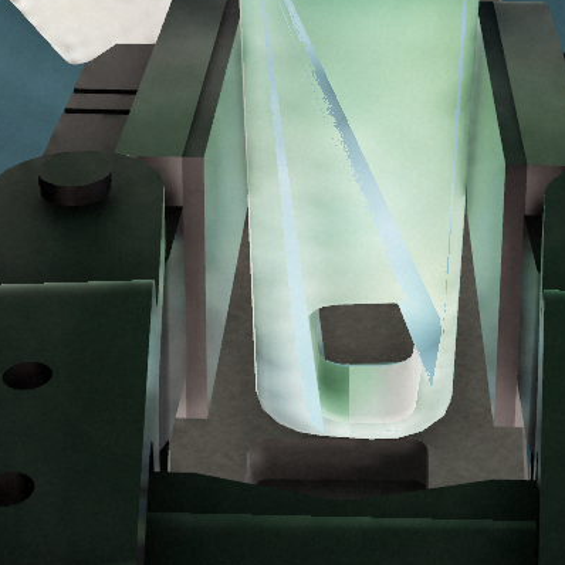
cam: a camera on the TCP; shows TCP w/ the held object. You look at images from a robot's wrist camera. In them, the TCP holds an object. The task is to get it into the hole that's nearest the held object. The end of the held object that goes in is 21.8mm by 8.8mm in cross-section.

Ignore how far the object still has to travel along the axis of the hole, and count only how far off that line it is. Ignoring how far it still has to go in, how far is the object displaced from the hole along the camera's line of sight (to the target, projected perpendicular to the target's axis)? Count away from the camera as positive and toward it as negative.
-1.8 mm

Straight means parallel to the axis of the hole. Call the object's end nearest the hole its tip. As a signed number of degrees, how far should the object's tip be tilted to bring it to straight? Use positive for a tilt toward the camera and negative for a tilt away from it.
-3°

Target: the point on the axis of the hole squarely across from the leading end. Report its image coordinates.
[332, 396]

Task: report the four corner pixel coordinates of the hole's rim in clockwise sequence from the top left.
[248, 438], [428, 440], [428, 514], [243, 512]

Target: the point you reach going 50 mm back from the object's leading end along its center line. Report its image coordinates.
[362, 126]

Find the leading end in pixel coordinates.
[357, 409]

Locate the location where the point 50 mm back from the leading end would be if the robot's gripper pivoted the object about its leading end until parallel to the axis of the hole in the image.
[346, 149]

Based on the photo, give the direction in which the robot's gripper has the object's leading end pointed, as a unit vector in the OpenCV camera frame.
[-0.01, 0.75, 0.66]

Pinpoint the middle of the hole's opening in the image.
[337, 475]

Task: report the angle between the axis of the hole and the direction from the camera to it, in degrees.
26°

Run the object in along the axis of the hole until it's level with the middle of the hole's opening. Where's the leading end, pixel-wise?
[360, 488]

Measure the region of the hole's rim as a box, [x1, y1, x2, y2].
[243, 438, 428, 514]
